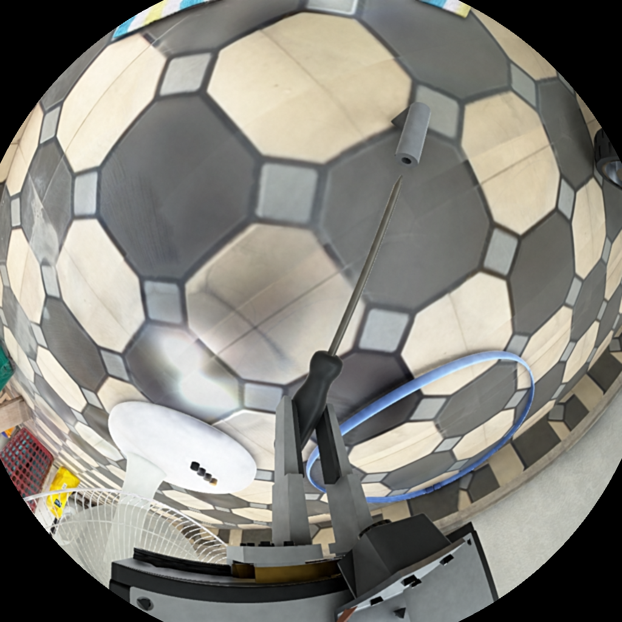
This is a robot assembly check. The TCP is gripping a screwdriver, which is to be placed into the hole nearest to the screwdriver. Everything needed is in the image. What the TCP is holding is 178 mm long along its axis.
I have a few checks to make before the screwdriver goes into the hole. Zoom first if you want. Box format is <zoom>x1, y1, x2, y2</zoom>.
<zoom>360, 120, 460, 220</zoom>
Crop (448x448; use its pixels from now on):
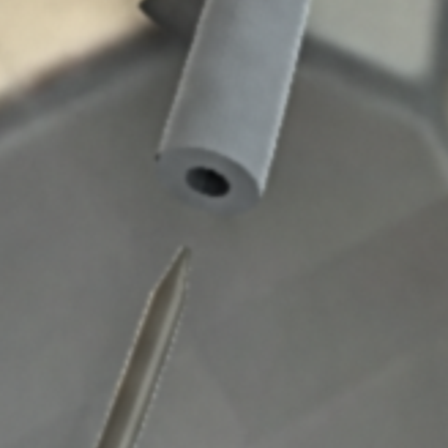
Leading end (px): [185, 249]
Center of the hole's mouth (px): [207, 182]
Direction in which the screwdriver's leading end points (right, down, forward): [0.37, -0.92, -0.12]
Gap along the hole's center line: 7.8 mm
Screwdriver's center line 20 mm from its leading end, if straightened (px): [144, 381]
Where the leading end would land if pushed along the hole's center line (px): [199, 203]
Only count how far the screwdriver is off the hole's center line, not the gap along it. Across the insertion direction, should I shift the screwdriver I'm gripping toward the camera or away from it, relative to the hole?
I should shift it toward the camera.
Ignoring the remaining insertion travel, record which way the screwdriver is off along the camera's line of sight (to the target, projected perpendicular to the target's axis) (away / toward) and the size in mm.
Away, 5.2 mm
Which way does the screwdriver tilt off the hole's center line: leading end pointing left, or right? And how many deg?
Right, 1°
